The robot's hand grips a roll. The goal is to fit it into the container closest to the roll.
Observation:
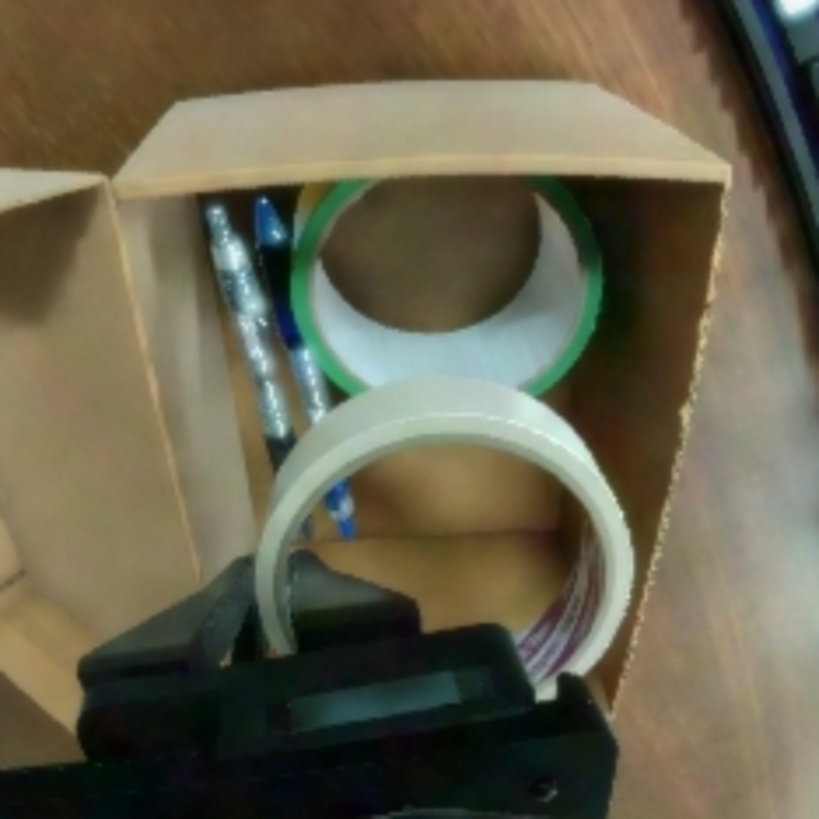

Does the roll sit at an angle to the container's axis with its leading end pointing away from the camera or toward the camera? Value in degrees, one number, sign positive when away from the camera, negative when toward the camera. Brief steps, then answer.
If it were straight, the roll would be seen about 41° from end-on
It's seen about 31° from end-on
Its back end leans 41 - 31 = 10° toward the camera, so its leading end points away from the camera
So: 10
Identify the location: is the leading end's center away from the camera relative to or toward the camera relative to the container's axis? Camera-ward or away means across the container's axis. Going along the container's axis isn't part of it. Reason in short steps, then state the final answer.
Leading end at (438, 540), container at (432, 512)
Gap along the axis ≈ 8.9 mm
Pushed straight in, it lands at (434, 518)
Its miss has a component of 5.8 px away from the camera
Scale that way ≈ 2.91 px/mm
Offset = 5.8 / 2.91 = 2.0 mm
So: Away
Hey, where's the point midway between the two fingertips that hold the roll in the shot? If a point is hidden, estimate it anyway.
(277, 574)
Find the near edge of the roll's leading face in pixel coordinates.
(410, 377)
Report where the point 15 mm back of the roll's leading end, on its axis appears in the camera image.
(443, 571)
